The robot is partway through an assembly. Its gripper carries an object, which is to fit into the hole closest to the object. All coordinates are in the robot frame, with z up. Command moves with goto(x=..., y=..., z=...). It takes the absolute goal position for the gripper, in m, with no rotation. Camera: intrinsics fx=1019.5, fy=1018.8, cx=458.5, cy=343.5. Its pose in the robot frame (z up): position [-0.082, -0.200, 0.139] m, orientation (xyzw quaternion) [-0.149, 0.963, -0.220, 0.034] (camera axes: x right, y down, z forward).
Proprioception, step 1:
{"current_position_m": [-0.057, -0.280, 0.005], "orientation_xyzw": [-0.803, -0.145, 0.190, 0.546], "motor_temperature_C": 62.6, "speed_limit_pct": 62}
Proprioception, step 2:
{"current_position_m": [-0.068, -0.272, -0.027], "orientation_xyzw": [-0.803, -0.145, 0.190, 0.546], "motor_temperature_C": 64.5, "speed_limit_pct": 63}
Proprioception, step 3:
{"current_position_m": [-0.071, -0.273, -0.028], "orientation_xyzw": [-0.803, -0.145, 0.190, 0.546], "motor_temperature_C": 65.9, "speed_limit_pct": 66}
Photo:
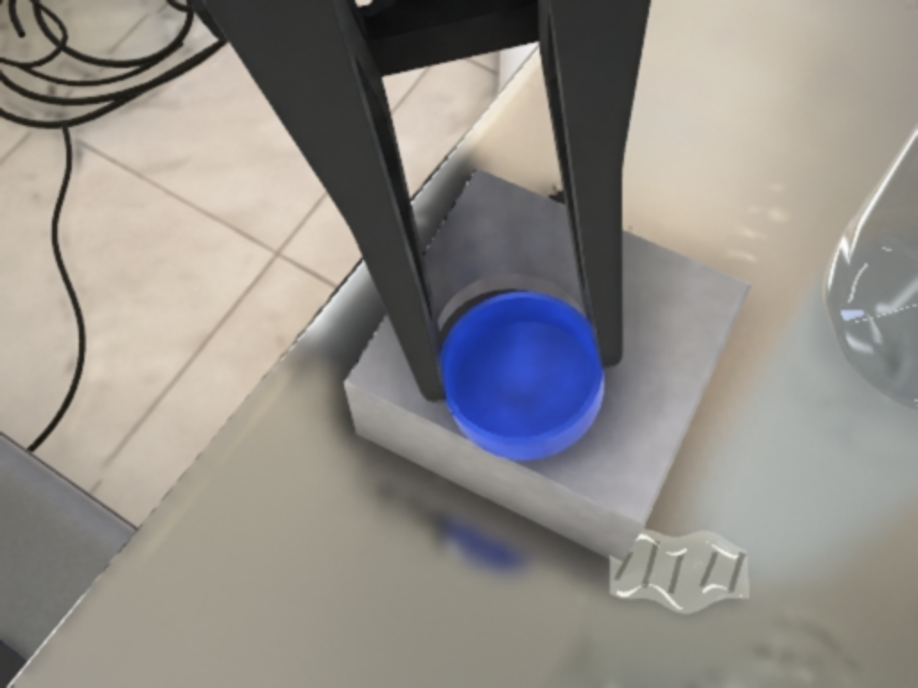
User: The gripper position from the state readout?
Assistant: [-0.071, -0.273, -0.028]
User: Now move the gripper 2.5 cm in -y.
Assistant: goto(x=-0.071, y=-0.298, z=-0.028)
